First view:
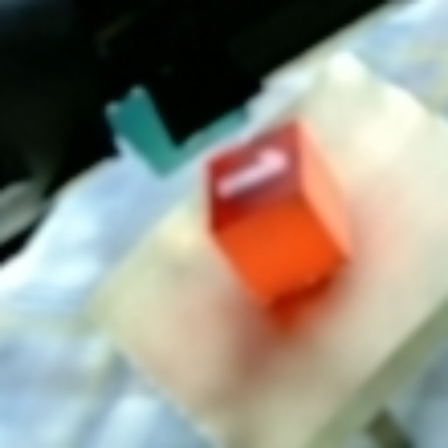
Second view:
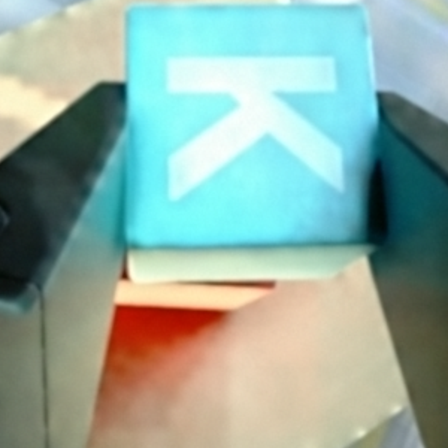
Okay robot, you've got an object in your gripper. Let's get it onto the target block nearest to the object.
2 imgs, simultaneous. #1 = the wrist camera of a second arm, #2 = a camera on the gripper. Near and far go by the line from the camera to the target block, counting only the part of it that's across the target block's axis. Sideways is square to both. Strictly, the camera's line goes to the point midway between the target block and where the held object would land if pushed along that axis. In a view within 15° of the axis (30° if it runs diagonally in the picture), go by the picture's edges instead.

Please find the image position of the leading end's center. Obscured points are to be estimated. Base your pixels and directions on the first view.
(202, 113)
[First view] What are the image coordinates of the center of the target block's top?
(252, 174)
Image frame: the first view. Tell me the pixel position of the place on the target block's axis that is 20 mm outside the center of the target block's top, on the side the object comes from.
(218, 122)
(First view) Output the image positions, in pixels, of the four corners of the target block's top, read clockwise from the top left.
(202, 158), (298, 114), (304, 190), (205, 235)
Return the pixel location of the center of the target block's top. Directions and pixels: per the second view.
(197, 200)
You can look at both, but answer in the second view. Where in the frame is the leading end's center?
(228, 179)
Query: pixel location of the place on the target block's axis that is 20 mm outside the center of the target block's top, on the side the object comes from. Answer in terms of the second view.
(225, 171)
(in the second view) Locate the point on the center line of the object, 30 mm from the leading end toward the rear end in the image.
(253, 119)
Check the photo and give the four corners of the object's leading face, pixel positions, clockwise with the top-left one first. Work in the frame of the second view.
(128, 86), (319, 84), (334, 278), (129, 283)
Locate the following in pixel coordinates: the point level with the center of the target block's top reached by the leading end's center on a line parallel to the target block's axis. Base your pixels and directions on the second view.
(190, 218)
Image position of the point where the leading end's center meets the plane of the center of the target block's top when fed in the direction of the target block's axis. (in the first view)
(248, 184)
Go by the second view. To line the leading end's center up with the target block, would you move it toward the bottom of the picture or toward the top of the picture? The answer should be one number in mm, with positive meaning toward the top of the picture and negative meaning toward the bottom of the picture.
3.3
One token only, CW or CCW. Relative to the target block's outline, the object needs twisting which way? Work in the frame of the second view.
CW
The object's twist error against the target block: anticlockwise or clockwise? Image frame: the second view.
The twist error is anticlockwise.
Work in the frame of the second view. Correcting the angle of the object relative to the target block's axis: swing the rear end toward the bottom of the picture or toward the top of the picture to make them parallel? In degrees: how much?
up, 1 degree
